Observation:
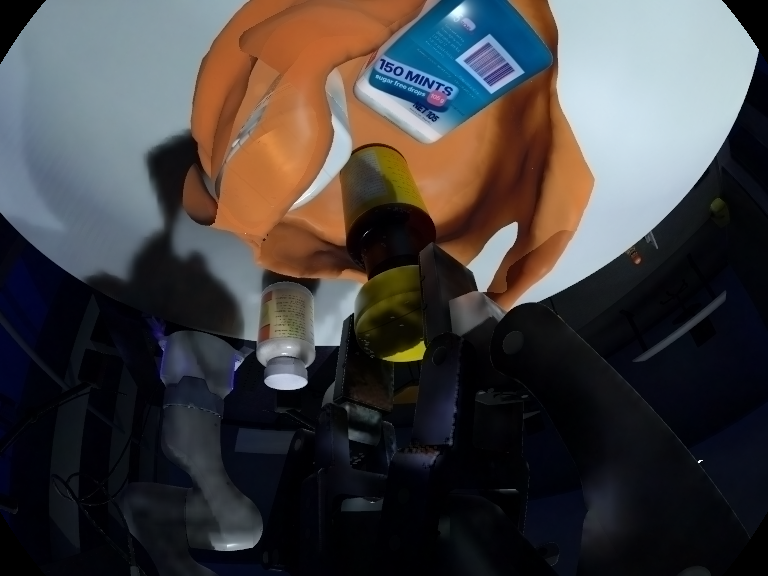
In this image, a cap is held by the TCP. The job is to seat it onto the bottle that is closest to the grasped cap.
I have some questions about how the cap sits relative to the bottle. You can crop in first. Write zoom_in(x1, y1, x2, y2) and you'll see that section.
zoom_in(220, 70, 510, 360)
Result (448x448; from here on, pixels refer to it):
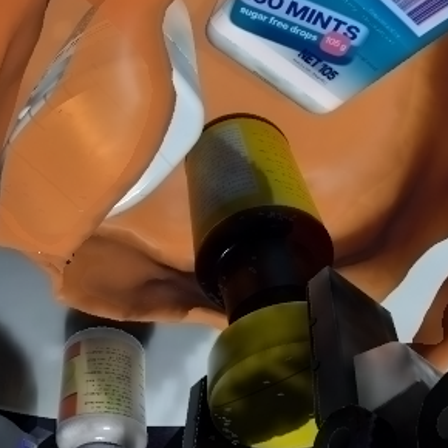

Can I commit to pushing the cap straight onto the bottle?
No. Swing the cap's tail end 2° right and 3° away from the camera, pivoting on its leading end. Move the cap 21.9 mm away from the camera. Then guide it straight on.
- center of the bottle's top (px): (279, 321)
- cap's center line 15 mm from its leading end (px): (299, 412)
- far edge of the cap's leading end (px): (299, 402)
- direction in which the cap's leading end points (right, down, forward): [-0.10, -0.75, 0.65]
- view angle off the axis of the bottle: 51°
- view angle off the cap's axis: 53°
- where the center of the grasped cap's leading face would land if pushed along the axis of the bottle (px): (267, 274)
